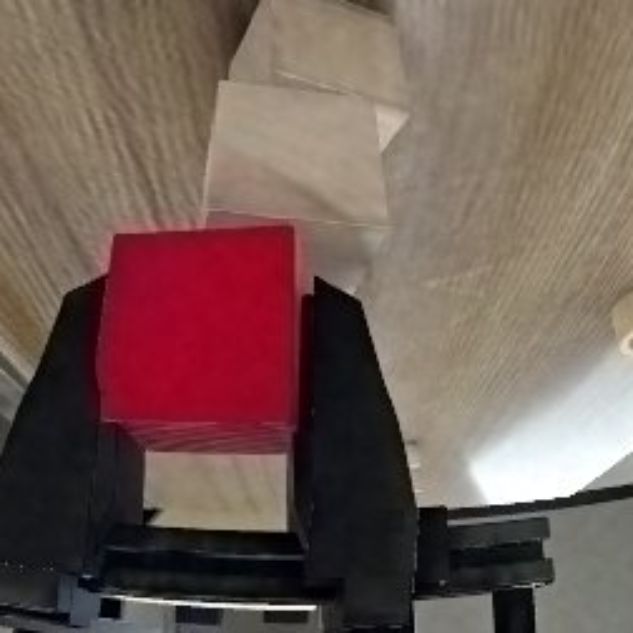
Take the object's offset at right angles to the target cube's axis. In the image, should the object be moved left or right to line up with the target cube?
Right
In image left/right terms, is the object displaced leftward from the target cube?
Yes
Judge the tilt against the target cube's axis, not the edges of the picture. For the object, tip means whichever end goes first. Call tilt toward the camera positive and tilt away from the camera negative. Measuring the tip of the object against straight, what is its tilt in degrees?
+7°
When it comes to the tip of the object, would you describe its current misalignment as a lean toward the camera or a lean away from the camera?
Toward
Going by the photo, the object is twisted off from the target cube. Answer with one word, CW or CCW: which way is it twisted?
CCW
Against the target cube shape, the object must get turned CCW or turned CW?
CW
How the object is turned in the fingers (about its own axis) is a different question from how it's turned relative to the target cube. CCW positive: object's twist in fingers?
+10°
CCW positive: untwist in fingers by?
-10°
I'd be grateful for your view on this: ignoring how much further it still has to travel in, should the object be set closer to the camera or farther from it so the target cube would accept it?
farther
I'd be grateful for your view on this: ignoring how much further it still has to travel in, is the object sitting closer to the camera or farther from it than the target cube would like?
closer
